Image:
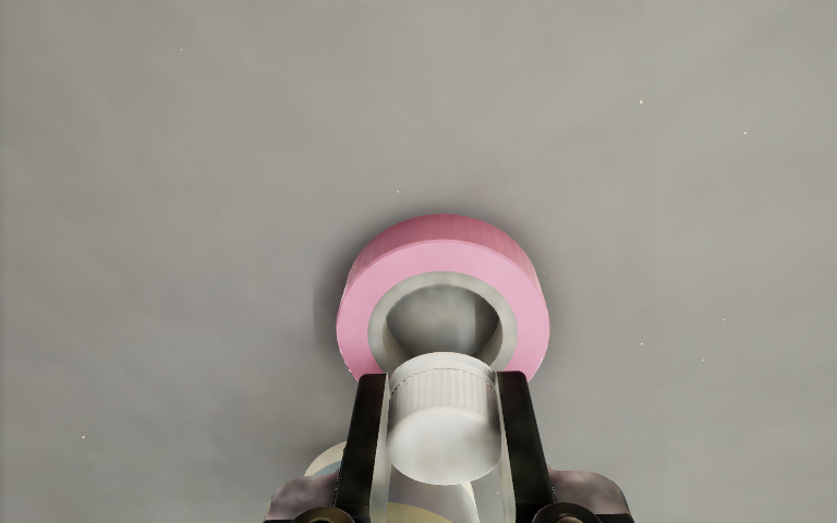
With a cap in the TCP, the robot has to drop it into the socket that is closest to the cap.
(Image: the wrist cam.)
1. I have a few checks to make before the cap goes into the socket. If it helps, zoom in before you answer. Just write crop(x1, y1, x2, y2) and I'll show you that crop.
crop(300, 210, 550, 460)
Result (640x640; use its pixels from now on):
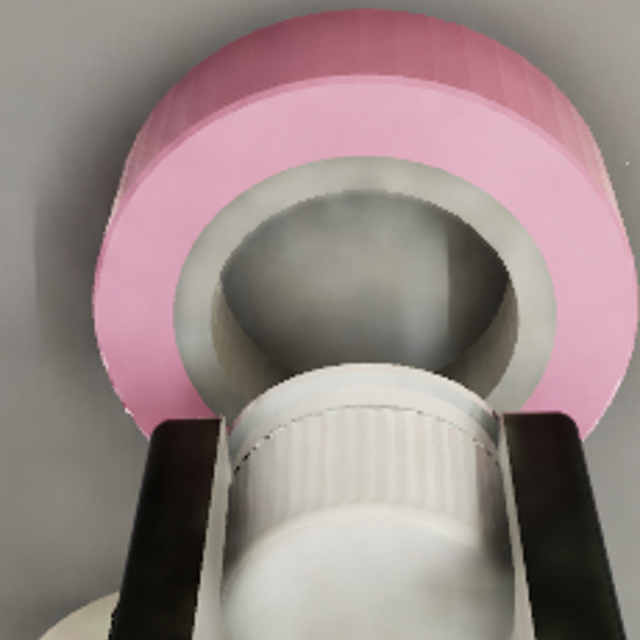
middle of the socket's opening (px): [364, 324]
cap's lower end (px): [367, 469]
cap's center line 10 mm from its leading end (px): [369, 556]
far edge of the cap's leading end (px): [367, 567]
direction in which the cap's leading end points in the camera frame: [0.02, -0.57, 0.82]
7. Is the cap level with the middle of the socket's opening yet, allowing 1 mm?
no
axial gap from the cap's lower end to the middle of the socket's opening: 9.8 mm
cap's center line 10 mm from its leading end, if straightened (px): [368, 545]
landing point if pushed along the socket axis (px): [366, 402]
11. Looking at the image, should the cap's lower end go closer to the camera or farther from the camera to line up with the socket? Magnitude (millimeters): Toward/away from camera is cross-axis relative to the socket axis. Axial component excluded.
9.2 mm closer
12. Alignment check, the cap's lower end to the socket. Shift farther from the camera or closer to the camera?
closer
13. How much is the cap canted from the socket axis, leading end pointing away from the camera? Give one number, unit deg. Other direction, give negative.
-8
